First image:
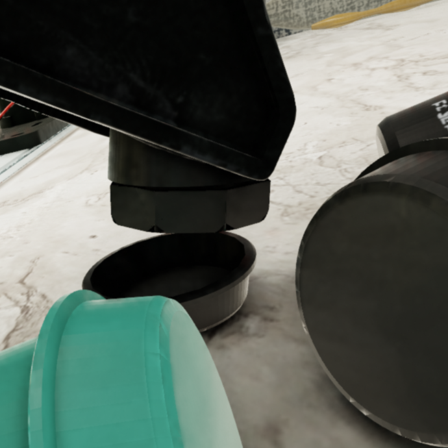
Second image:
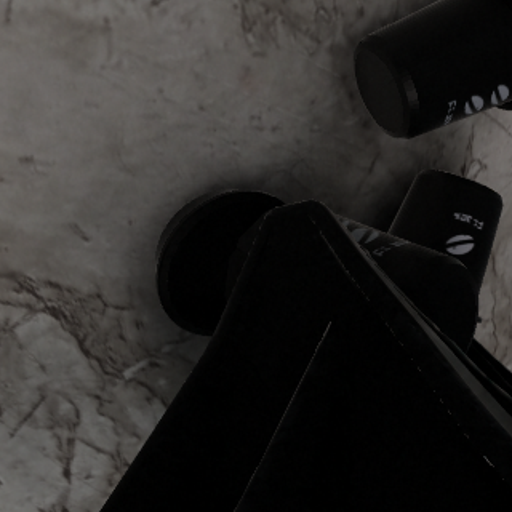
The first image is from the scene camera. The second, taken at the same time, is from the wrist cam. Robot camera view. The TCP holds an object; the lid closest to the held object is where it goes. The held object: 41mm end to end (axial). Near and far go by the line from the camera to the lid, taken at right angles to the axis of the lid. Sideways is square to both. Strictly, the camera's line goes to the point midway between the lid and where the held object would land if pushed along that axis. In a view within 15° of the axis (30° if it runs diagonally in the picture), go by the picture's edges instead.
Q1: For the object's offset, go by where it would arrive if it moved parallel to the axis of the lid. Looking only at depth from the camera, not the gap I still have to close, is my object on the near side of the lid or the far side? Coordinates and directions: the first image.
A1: It's on the near side.
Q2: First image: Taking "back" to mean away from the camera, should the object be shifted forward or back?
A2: back
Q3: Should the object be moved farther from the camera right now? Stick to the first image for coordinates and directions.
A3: Yes
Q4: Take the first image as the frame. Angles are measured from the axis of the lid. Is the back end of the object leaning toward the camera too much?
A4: No
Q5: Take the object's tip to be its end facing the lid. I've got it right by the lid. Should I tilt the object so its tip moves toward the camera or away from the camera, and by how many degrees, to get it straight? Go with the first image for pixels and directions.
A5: Tip away from the camera, 6°
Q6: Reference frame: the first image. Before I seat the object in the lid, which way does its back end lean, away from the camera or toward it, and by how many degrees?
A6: Away from the camera, by 6 degrees.
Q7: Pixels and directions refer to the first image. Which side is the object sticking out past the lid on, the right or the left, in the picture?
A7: right
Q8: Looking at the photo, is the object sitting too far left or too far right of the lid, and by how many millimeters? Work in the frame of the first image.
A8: Too far right, 6 mm
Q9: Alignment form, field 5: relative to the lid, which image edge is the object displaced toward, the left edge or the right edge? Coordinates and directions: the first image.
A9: Right edge
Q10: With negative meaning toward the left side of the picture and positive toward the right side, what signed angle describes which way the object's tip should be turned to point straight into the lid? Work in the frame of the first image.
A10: +11°
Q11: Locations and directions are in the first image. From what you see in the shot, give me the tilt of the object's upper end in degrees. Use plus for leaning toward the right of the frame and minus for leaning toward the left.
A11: 11°
